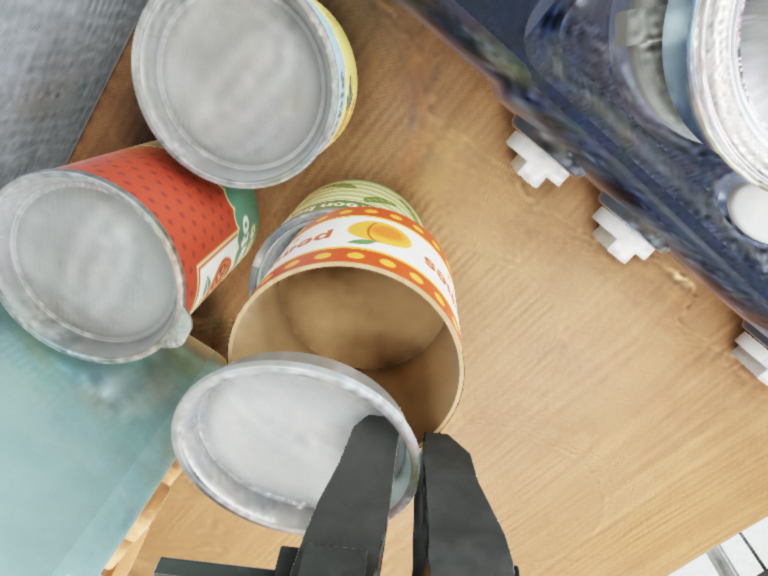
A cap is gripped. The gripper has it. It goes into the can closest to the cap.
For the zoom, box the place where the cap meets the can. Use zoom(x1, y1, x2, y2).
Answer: zoom(10, 116, 470, 576)
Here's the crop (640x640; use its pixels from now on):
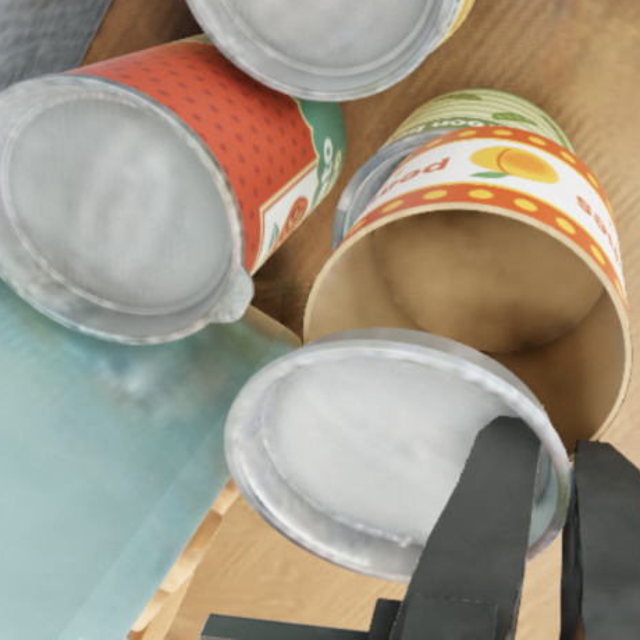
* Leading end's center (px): x=407, y=444
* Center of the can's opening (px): x=465, y=356
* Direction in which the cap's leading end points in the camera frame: [0.10, -0.53, 0.84]
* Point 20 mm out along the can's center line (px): x=449, y=421
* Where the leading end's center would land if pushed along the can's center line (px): x=414, y=423
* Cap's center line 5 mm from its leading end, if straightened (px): x=402, y=461
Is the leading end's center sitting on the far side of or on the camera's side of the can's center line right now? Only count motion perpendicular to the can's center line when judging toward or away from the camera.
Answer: Far side
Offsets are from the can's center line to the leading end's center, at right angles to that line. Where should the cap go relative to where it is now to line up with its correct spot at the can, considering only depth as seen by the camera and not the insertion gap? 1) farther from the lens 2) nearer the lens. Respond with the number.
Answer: 2
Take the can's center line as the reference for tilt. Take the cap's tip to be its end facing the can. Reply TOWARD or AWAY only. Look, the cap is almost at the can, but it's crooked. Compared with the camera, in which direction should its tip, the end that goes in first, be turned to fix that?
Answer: AWAY
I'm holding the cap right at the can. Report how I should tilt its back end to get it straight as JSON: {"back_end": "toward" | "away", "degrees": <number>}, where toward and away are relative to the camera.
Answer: {"back_end": "toward", "degrees": 9}
